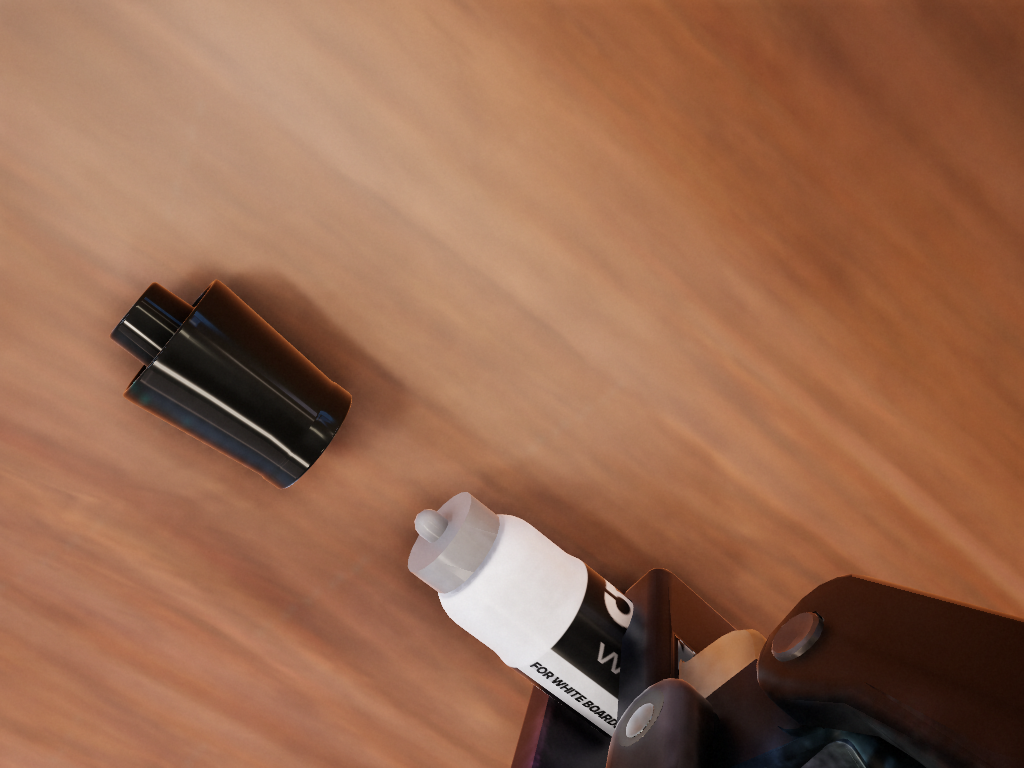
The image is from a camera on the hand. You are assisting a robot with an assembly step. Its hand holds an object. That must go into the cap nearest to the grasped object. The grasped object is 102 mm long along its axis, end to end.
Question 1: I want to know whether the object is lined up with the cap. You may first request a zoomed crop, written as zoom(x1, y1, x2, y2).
zoom(130, 218, 680, 768)
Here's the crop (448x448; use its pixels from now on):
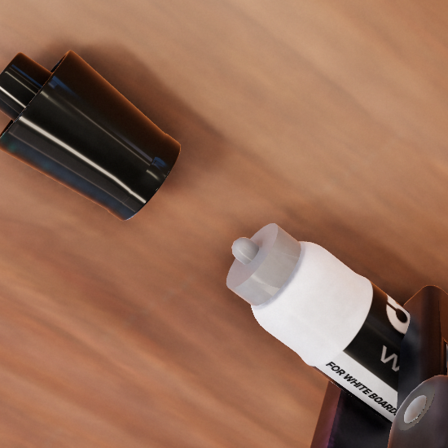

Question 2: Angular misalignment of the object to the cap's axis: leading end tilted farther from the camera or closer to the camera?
Farther

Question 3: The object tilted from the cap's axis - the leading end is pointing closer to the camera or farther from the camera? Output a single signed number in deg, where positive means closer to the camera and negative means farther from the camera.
-3

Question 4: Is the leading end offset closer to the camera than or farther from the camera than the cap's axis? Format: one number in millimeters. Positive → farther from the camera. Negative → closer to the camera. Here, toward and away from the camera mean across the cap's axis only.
-6.6

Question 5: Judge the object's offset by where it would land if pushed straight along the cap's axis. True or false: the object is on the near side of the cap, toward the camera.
True

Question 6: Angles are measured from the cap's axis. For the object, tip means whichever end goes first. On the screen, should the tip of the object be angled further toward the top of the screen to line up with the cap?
No

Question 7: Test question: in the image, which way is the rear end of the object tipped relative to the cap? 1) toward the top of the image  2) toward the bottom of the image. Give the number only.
2
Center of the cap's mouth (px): x=151, y=182
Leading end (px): x=234, y=241
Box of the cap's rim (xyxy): [123, 147, 178, 217]
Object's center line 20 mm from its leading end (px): x=324, y=310
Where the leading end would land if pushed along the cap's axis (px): x=158, y=187
